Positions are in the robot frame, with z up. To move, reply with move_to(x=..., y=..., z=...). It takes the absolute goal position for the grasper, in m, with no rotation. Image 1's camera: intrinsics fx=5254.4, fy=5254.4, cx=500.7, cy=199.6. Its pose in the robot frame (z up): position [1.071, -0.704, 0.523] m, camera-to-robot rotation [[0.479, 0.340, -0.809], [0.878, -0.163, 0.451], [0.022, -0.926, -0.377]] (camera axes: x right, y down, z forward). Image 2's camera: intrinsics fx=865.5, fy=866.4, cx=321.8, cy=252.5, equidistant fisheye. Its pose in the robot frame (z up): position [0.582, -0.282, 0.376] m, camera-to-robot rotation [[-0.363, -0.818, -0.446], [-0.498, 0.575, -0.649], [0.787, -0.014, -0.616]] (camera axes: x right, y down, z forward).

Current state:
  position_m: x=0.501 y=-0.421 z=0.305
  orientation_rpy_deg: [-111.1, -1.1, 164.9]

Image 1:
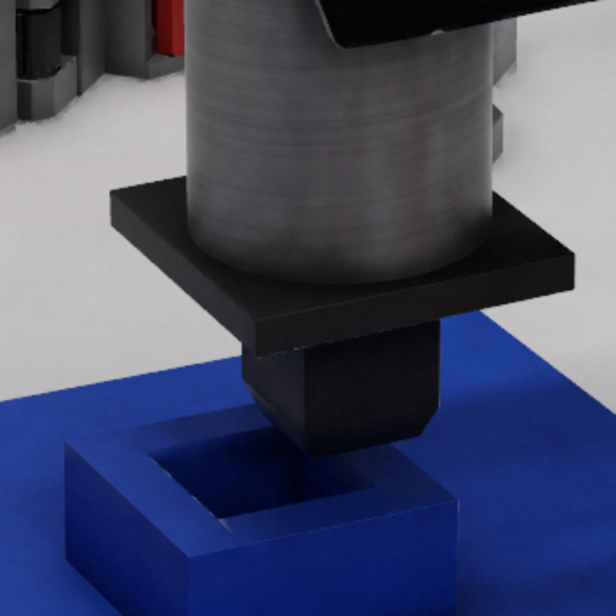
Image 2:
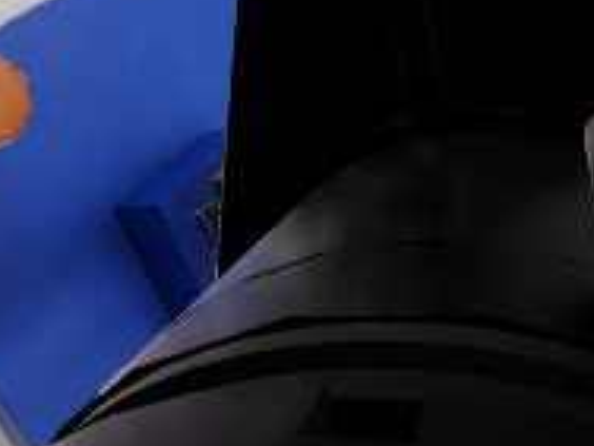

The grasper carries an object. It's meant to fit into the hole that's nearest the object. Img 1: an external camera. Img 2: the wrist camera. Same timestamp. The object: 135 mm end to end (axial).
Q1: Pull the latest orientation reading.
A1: [-111.1, -1.1, 164.9]
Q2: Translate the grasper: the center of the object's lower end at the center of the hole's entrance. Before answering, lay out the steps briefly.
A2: Now at x=0.501 y=-0.421 z=0.305
Move by x=-0.007 y=-0.009 z=-0.008
x: 0.501 - 0.007 = 0.494
y: -0.421 - 0.009 = -0.430
z: 0.305 - 0.008 = 0.297
Final answer: move_to(x=0.494, y=-0.430, z=0.297)
